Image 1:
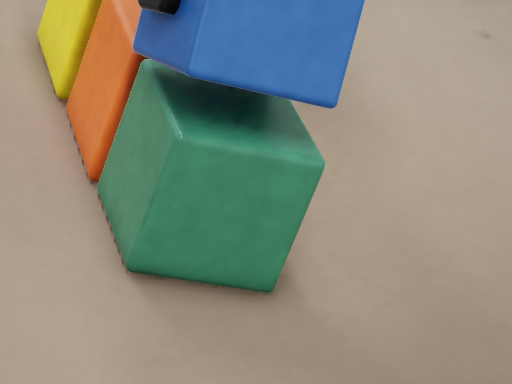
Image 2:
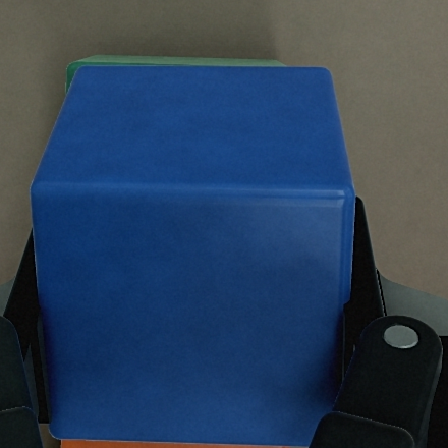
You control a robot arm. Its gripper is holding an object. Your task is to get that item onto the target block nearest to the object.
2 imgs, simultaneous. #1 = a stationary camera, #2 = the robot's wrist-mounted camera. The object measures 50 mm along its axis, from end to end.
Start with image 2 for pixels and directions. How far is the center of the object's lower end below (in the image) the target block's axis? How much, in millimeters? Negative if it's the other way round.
-2.7
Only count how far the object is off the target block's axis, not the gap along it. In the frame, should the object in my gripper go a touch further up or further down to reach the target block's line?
down
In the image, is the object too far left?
No
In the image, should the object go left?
Yes
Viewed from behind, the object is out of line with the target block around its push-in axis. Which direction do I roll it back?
Clockwise
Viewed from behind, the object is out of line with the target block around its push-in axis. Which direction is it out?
Counterclockwise
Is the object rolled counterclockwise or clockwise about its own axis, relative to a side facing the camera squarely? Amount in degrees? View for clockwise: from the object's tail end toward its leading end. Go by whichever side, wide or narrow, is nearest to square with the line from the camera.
counterclockwise, 4.4°
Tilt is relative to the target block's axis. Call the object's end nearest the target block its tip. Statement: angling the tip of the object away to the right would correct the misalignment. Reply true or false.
false
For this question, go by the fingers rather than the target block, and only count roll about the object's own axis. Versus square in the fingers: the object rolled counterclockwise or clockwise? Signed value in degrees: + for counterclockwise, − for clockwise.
-1.4
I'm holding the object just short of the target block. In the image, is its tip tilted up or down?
Up
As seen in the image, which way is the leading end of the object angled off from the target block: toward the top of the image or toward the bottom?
top
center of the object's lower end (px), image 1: (231, 80)
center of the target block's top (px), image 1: (234, 108)
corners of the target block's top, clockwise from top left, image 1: (142, 55), (283, 84), (329, 162), (178, 134)
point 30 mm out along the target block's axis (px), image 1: (267, 22)
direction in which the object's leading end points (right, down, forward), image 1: [-0.25, 0.96, 0.12]
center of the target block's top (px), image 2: (178, 181)
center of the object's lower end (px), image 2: (203, 175)
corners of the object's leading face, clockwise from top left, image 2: (76, 62), (331, 64), (322, 281), (88, 276)
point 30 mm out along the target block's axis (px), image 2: (174, 206)
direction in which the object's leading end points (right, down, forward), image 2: [0.06, -0.37, 0.93]
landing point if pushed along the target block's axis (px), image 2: (203, 168)
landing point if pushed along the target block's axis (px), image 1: (220, 109)
